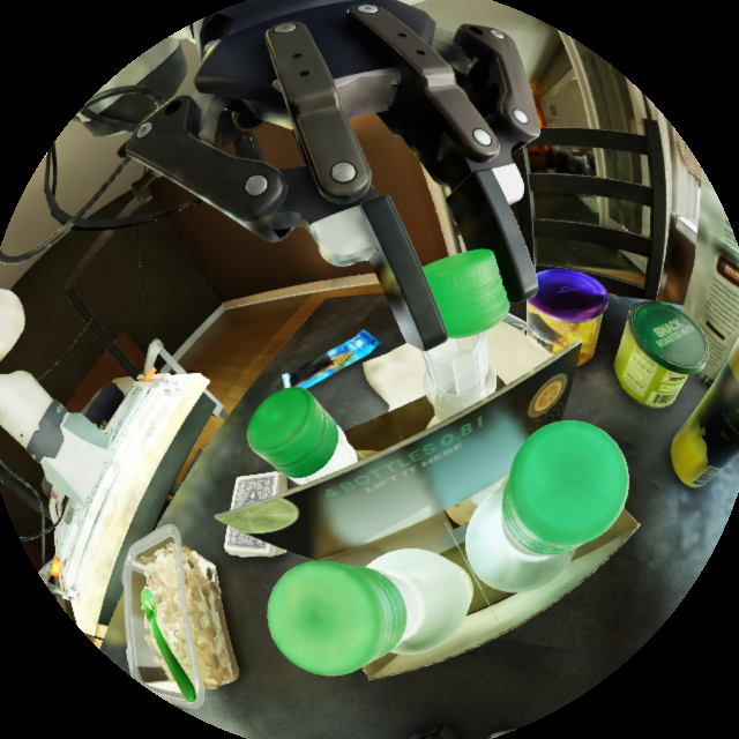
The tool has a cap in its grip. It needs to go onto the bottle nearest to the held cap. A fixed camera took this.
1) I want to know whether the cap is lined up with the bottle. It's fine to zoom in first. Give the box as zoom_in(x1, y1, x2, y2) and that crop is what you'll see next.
zoom_in(380, 260, 550, 430)
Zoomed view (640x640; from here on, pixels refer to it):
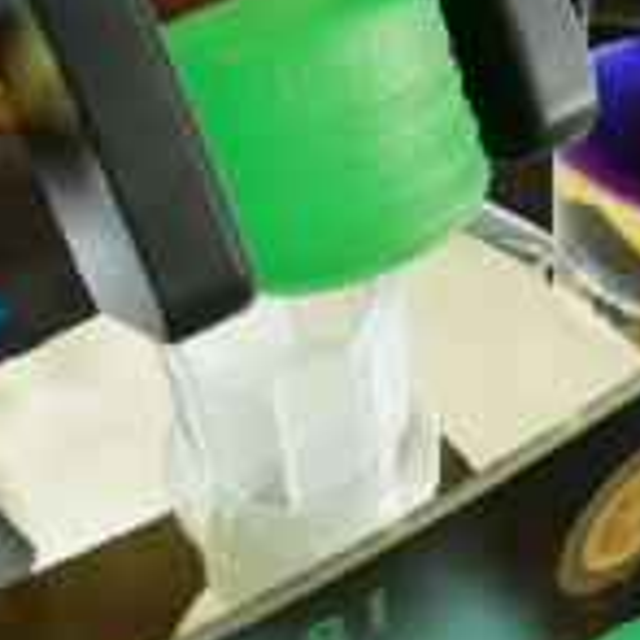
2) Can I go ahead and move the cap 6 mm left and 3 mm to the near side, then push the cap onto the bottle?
No. Tilt the cap's top 7° right and 16° to the near side, pivoting on its lower end. Then make that move, and push it straight on.
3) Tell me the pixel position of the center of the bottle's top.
(271, 298)
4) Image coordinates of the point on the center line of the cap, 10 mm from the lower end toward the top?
(296, 106)
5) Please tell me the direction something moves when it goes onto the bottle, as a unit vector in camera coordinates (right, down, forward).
[0.36, 0.68, 0.64]
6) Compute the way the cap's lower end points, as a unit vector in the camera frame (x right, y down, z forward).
[0.41, 0.82, 0.39]
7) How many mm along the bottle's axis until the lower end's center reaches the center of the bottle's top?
4 mm
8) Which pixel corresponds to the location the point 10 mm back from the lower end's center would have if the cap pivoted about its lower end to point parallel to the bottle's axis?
(316, 116)
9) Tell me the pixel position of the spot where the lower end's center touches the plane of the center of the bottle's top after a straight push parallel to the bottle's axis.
(341, 263)
